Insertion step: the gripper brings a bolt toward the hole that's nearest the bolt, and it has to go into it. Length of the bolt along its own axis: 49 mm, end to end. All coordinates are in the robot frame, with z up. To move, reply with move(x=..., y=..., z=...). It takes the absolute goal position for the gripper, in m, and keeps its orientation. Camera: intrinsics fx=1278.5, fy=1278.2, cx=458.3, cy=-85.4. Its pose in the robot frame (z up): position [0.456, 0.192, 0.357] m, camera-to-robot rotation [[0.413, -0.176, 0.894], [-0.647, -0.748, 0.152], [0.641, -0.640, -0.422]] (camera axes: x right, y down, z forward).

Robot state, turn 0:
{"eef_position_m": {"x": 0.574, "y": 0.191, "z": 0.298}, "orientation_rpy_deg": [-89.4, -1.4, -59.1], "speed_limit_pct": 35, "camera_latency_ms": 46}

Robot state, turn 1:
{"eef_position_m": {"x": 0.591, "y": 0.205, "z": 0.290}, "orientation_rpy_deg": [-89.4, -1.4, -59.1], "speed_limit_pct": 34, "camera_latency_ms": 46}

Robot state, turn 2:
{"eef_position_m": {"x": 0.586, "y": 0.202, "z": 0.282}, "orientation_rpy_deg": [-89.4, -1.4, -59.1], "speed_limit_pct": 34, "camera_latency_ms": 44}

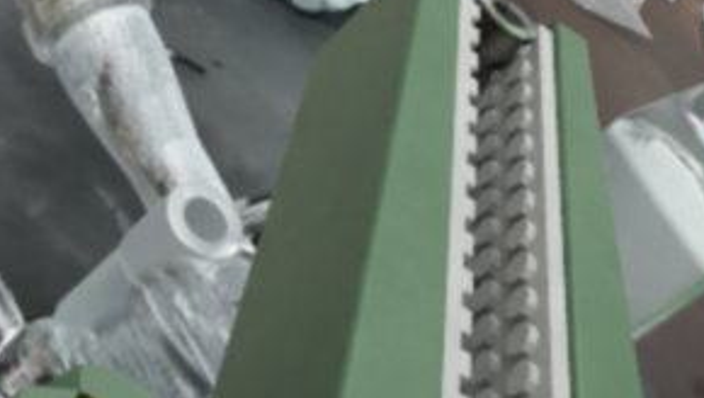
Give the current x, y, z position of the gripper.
{"x": 0.586, "y": 0.202, "z": 0.282}
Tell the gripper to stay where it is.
move(x=0.586, y=0.202, z=0.282)
